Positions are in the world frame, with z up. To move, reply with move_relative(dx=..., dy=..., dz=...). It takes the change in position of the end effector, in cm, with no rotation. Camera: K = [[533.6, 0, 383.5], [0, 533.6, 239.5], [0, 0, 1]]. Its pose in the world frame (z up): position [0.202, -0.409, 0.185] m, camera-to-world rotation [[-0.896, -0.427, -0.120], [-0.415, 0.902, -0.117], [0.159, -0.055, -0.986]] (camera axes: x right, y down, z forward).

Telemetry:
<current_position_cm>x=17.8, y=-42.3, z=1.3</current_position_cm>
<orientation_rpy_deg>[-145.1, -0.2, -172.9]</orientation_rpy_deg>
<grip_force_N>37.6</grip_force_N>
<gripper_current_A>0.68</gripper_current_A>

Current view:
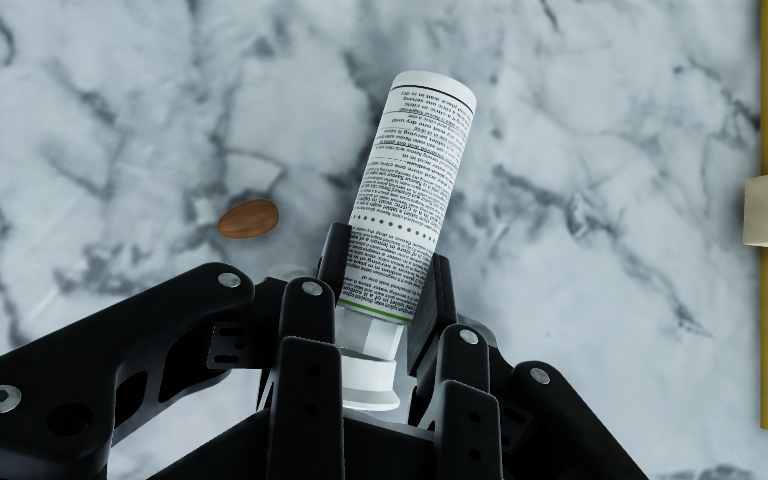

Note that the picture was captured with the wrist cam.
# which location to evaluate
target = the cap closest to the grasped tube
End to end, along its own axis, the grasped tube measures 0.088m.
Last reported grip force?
37.6 N
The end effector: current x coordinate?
17.8
